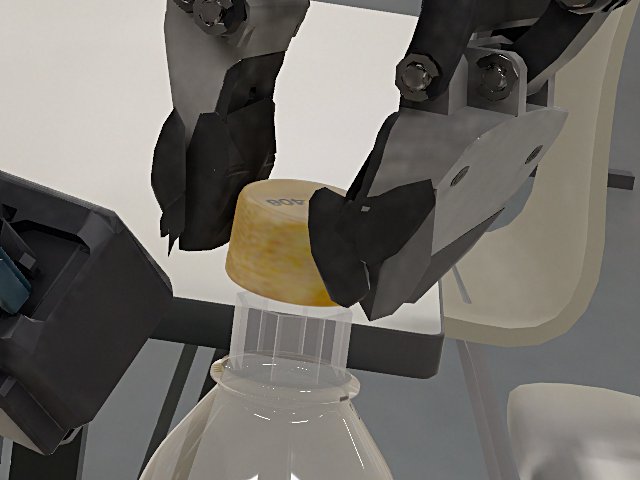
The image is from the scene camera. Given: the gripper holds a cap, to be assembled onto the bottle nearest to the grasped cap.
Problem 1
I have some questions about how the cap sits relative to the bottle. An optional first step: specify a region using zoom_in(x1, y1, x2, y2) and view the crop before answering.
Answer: zoom_in(210, 160, 420, 370)
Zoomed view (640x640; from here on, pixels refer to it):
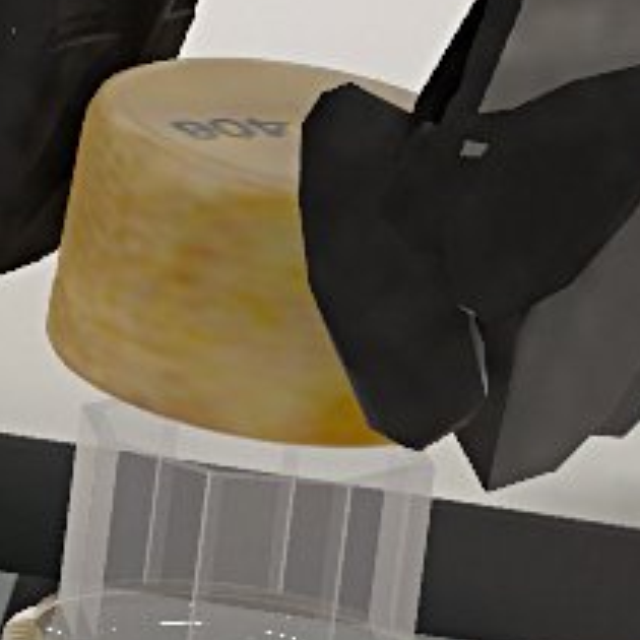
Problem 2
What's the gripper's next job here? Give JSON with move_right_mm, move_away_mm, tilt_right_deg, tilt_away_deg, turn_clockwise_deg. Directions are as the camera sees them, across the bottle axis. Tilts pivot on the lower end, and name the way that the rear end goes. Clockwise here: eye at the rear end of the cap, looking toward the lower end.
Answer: {"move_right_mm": 0.2, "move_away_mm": -5.1, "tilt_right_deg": -2, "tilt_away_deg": 5, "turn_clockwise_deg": 0}
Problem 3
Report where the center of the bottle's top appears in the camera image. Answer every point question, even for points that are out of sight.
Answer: [256, 434]
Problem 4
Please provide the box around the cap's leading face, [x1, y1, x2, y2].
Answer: [45, 287, 479, 451]
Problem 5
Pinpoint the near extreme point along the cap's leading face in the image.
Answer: [252, 442]
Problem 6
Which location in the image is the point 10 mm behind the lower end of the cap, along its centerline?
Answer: [287, 225]
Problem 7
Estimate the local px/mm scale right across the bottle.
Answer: 15.3
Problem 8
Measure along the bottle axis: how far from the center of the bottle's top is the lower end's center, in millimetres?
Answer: 3 mm
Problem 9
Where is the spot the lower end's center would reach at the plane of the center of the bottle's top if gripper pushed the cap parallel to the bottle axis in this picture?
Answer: [256, 414]
